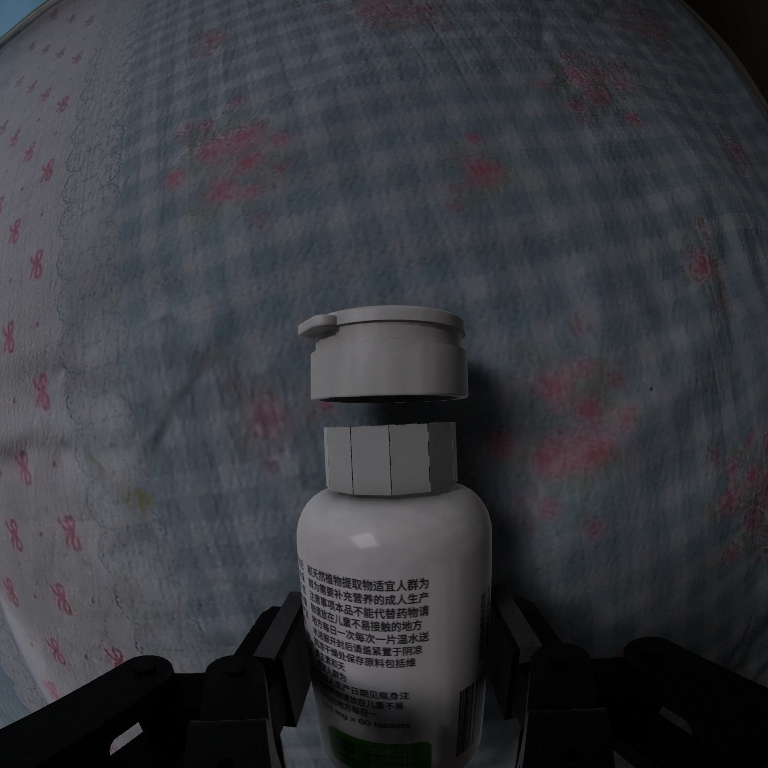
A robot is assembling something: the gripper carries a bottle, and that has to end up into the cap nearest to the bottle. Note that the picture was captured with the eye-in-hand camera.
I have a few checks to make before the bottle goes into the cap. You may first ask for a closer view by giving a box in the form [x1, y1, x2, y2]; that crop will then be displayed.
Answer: [150, 318, 600, 768]
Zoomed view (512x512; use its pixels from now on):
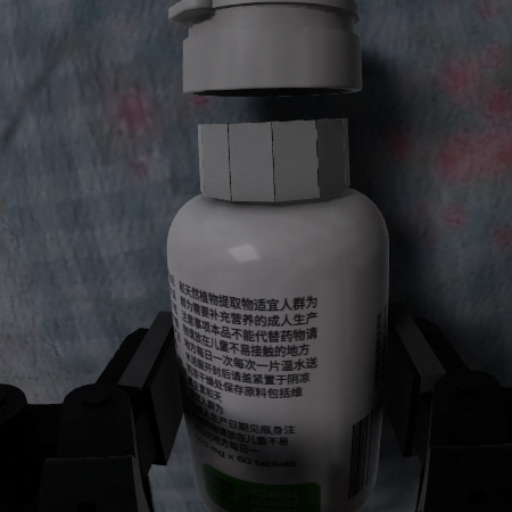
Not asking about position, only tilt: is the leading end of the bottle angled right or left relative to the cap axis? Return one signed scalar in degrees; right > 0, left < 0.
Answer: -1
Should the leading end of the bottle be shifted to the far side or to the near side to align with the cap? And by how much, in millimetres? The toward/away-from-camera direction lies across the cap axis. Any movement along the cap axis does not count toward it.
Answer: Unclear from this view: somewhere between 9.0 mm to the near side and 11.0 mm to the far side. A closer look or another angle would help.
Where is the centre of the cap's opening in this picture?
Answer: (272, 92)
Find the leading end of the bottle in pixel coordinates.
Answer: (272, 121)
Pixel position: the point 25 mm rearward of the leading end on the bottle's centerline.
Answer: (276, 234)
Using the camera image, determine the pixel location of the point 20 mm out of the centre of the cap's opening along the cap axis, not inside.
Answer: (274, 186)
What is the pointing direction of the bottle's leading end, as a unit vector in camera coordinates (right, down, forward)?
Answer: [-0.04, -0.99, 0.10]
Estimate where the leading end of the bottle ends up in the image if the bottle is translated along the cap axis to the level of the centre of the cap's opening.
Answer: (271, 93)
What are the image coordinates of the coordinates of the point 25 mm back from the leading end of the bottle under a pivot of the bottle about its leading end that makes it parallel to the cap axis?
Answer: (274, 233)
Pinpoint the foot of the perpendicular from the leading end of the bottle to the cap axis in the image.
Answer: (273, 121)
